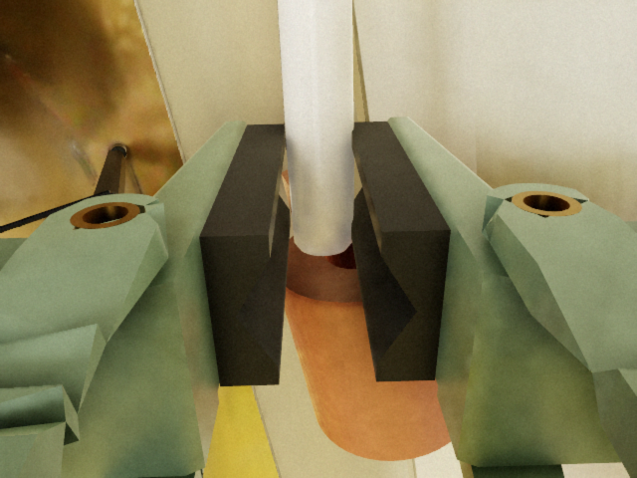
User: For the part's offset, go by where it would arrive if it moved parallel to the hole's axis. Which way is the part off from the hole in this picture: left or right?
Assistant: left

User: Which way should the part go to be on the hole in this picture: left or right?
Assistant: right

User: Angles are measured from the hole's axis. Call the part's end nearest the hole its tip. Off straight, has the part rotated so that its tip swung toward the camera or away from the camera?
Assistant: Toward the camera

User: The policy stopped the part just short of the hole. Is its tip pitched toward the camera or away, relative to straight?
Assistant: Its tip is pitched toward the camera.

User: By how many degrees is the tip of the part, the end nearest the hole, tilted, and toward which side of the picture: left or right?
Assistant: 10° to the left

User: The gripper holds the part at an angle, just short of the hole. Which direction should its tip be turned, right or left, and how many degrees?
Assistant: Right, 10 degrees

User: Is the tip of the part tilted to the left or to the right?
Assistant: The tip is tilted to the left.
